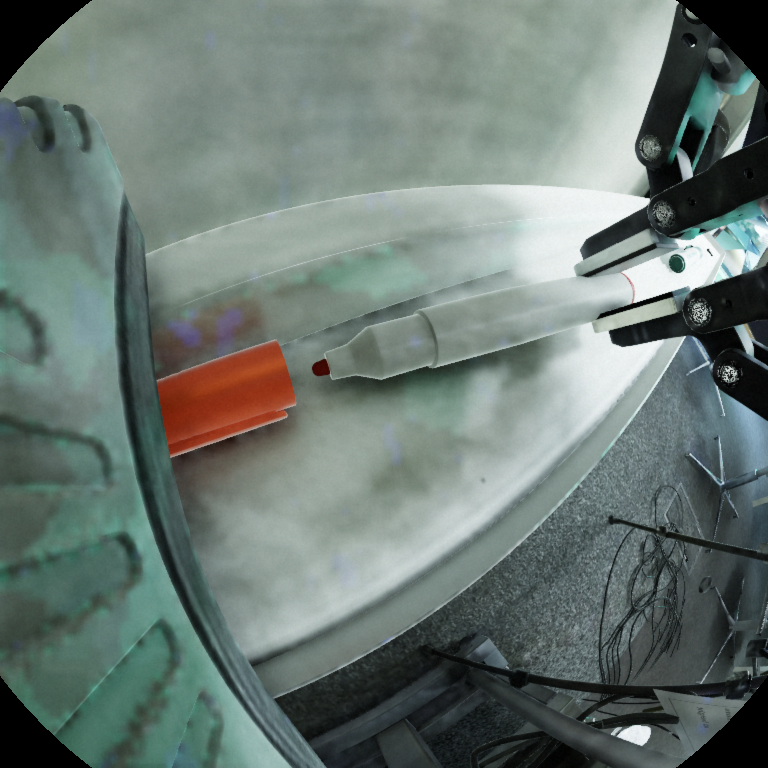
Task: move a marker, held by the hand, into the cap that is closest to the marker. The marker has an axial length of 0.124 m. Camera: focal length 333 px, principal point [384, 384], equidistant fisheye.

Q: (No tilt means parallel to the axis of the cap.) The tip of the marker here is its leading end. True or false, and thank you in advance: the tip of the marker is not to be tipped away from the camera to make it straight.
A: True
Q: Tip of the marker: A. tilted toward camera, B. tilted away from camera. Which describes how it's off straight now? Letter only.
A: B
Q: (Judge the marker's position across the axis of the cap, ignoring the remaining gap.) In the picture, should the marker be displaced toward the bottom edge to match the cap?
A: No
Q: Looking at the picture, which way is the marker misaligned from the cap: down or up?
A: Down
